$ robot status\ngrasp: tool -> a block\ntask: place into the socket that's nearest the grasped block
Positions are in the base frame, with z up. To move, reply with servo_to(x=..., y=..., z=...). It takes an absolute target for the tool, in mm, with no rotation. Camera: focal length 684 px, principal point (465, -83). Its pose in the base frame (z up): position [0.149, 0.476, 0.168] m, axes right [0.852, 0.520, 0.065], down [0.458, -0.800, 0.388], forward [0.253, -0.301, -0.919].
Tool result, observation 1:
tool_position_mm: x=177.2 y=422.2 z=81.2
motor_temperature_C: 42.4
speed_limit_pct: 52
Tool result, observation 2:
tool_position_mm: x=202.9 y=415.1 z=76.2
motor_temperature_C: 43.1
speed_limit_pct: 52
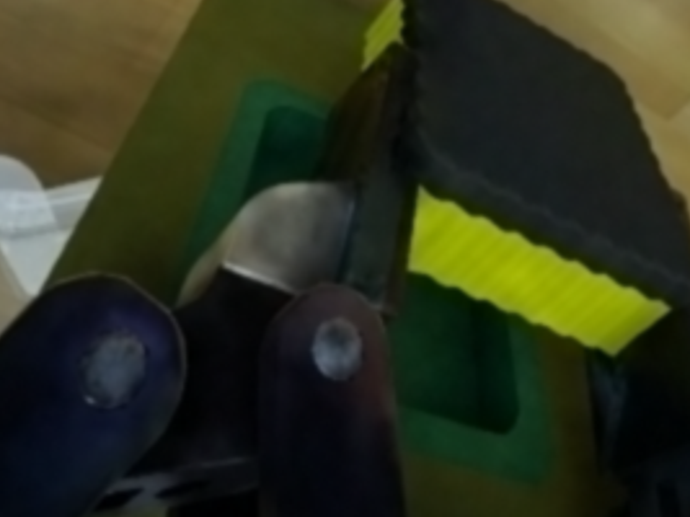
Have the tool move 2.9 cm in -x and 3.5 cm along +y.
servo_to(x=173.9, y=450.1, z=76.2)

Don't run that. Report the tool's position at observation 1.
x=177.2 y=422.2 z=81.2
